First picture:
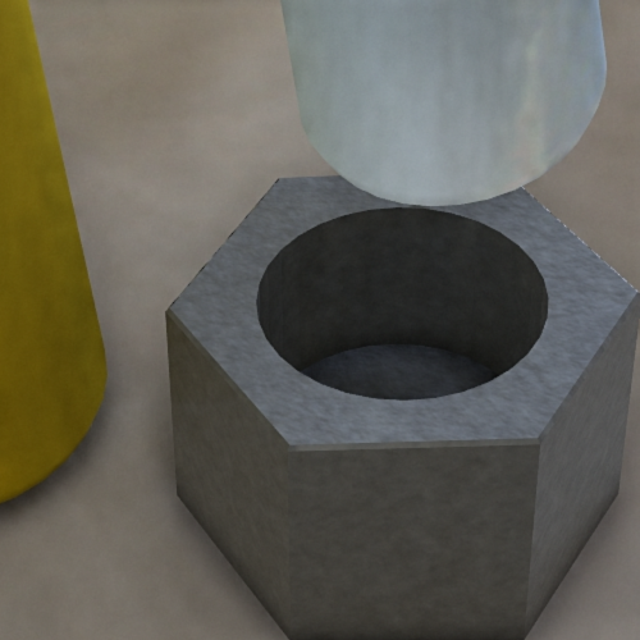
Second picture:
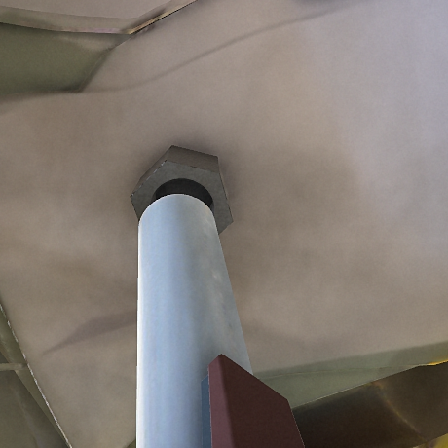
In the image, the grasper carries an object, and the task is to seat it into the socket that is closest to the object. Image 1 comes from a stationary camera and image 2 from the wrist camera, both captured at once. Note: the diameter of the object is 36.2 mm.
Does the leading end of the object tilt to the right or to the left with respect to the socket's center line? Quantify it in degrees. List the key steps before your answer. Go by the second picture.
Leading end at [176, 224]
50 mm back along its center line: [185, 299]
If it were straight, that would be at [165, 286]
The difference has a component of 21.9 px to the right
At about 2.84 px/mm, that's 21.9 / 2.84 = 7.7 mm
Its back end leans asin(7.7 / 50) = 9° that way, so its leading end points to the left
Final answer: 9° left
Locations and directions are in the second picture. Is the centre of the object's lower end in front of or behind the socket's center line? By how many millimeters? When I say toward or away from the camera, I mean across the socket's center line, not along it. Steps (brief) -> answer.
The second picture: leading end at [176, 224], socket at [181, 209]
The first picture: leading end at [453, 105], socket at [401, 300]
Let g be the gap along the axis, d the offset away from the second picture's camera, and s the offset to the right in the second picture
s ≈ -1.2 mm
In the second picture it looks 7.5 mm out along the axis: 0.39 g + 0.92 d + 0.01 s = 7.5
In the first picture it looks 23.5 mm out along the axis: 0.75 g + 0.25 d - 0.62 s = 23.5
Solving: g = 32.2 mm, d = -5.5 mm
Final answer: 5.5 mm in front
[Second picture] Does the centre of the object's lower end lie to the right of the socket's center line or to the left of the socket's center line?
left
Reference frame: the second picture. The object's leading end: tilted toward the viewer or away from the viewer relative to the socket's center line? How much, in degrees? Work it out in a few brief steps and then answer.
Leading end at [176, 224]
50 mm back along its center line: [185, 299]
If it were straight, that would be at [165, 286]
The difference has a component of 11.0 px away from the viewer
At about 2.45 px/mm, that's 11.0 / 2.45 = 4.5 mm
Its back end leans asin(4.5 / 50) = 5° that way, so its leading end points toward the viewer
Final answer: 5° toward
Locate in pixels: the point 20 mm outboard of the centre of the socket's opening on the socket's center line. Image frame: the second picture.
[179, 224]
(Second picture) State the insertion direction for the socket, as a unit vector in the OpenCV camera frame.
[0.02, -0.28, 0.96]
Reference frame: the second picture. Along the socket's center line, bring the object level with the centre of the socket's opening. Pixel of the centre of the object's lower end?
[181, 200]
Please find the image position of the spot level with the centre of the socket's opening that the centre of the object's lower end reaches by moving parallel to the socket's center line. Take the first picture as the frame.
[444, 305]
